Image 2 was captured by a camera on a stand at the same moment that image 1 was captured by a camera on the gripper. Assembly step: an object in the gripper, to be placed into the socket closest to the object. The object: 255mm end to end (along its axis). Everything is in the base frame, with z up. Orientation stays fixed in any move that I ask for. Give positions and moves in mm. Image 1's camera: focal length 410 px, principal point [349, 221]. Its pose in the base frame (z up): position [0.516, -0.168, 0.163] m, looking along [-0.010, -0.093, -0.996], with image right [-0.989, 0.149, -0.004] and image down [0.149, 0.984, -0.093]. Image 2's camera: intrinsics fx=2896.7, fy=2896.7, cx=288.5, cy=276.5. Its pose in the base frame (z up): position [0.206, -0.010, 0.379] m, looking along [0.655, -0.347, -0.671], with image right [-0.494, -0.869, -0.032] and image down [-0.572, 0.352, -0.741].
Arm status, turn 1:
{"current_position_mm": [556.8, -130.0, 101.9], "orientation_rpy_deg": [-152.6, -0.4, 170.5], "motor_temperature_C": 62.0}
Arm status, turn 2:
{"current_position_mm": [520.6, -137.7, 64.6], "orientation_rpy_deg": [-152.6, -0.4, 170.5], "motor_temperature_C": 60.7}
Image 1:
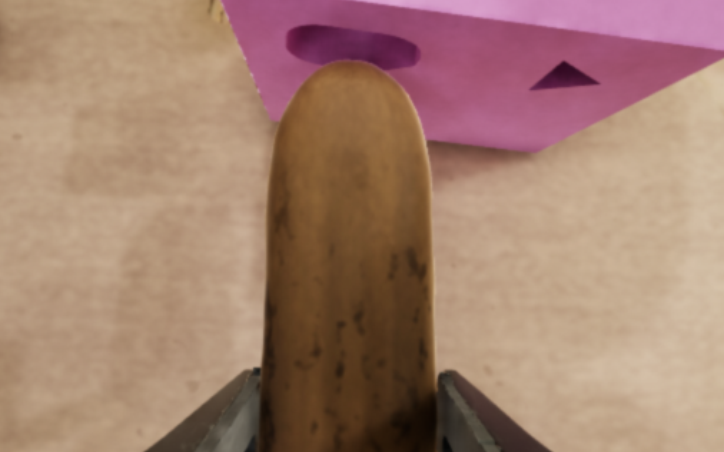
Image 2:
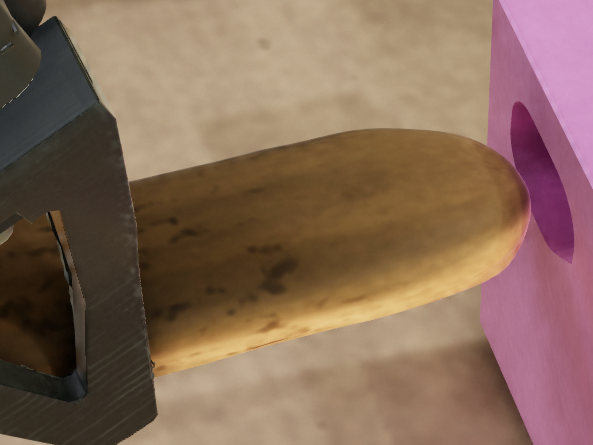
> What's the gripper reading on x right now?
520.6 mm
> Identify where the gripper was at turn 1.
[556.8, -130.0, 101.9]
